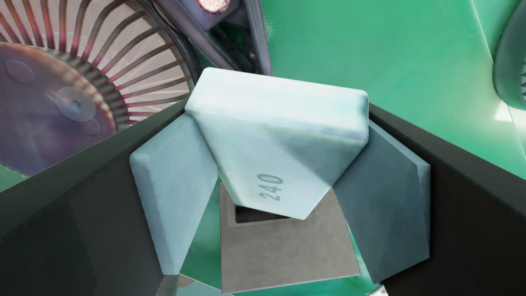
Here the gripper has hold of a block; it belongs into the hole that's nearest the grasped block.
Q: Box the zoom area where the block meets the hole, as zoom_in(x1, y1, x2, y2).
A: zoom_in(210, 90, 380, 260)
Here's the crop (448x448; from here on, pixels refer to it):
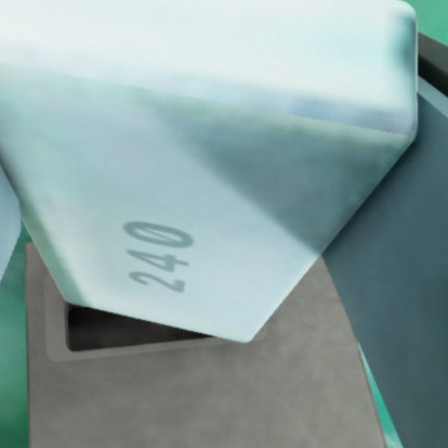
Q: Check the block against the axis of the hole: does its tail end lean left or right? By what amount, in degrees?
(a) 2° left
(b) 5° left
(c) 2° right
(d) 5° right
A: b
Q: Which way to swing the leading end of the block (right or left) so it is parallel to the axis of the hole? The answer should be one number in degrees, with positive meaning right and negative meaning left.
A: -5
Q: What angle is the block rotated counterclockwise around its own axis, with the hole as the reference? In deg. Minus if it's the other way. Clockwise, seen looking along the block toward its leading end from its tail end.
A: -19
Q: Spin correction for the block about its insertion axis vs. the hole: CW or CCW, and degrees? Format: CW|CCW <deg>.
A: CCW 19
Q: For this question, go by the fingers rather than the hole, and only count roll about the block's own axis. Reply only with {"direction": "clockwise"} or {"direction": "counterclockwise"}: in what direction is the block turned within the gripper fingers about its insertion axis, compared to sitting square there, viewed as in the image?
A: {"direction": "clockwise"}
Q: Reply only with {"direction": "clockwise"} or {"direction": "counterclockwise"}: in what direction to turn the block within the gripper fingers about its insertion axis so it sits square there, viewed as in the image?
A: {"direction": "counterclockwise"}
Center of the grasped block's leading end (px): (161, 289)
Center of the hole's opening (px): (155, 305)
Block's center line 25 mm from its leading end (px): (163, 254)
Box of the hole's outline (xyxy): [62, 262, 249, 352]
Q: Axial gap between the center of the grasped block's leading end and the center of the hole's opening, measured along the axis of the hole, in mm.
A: Can't tell exactly when looking along the axis: roughly 3 to 19 mm. A side view would settle it.
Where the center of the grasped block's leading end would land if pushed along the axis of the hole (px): (155, 304)
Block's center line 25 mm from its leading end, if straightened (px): (175, 254)
